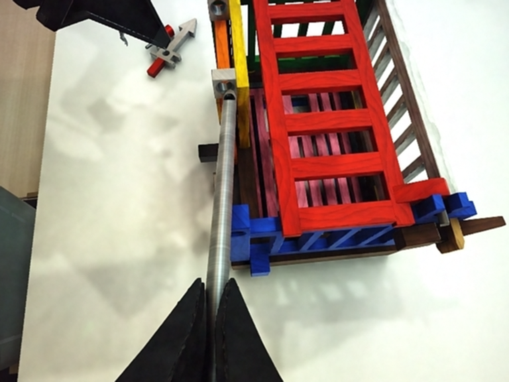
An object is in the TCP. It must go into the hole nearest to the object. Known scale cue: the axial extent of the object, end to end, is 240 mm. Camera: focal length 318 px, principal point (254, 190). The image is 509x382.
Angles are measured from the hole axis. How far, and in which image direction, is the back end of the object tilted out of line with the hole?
5° to the left
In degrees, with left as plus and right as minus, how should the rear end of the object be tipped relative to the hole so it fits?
-5°
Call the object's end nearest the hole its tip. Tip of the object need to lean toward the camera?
Yes
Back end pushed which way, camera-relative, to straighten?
Away from the camera.
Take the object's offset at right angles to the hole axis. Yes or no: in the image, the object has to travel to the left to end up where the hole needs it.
Yes
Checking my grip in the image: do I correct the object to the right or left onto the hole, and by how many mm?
Left, 2.9 mm
